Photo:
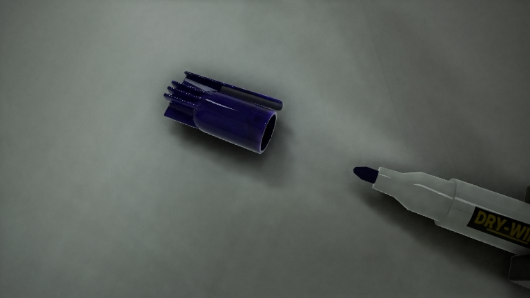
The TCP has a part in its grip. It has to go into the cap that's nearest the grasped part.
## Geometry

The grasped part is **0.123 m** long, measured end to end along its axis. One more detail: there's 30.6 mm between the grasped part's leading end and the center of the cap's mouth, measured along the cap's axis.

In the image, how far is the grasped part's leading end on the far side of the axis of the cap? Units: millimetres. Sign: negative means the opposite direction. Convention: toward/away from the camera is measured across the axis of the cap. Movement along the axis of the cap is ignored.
-0.8
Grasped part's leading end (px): (353, 169)
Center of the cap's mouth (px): (268, 132)
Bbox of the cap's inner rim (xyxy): [260, 114, 275, 150]
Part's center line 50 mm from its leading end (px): (521, 228)
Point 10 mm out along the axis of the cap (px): (295, 142)
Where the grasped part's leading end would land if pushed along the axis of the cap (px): (266, 137)
